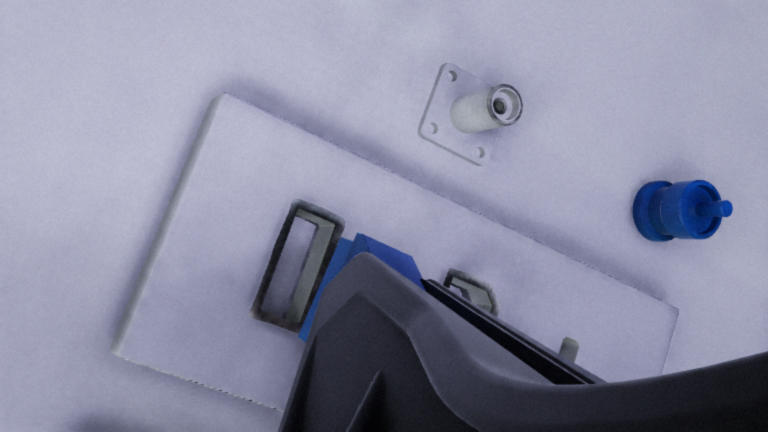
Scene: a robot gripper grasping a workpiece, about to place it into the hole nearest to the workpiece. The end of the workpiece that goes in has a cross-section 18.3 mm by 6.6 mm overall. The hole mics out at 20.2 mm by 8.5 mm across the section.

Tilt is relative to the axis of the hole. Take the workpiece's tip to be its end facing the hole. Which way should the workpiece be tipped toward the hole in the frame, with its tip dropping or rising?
dropping

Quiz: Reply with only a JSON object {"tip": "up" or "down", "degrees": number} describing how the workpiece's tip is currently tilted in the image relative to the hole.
{"tip": "up", "degrees": 7.1}

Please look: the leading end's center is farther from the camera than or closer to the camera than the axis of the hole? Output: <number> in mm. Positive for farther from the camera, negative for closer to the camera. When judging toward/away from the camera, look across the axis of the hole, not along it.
1.2

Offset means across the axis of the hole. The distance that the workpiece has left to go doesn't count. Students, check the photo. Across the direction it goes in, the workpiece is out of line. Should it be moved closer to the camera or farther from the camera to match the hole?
Closer

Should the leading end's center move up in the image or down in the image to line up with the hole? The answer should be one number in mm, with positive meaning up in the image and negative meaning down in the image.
4.3

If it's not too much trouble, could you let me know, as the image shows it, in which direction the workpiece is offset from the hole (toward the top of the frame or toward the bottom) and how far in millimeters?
Toward the bottom of the frame, 4.3 mm

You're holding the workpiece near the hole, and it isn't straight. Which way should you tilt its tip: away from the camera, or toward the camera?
toward

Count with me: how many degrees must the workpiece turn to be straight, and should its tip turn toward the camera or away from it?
3.0 degrees, toward the camera.
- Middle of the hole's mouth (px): [299, 266]
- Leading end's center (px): [336, 293]
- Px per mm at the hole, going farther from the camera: 5.1
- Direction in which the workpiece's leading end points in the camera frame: [-0.38, -0.09, 0.92]
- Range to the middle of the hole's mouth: 16.6 cm
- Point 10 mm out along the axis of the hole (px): [319, 267]
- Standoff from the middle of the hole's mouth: 15.6 mm
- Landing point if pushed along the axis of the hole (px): [303, 289]
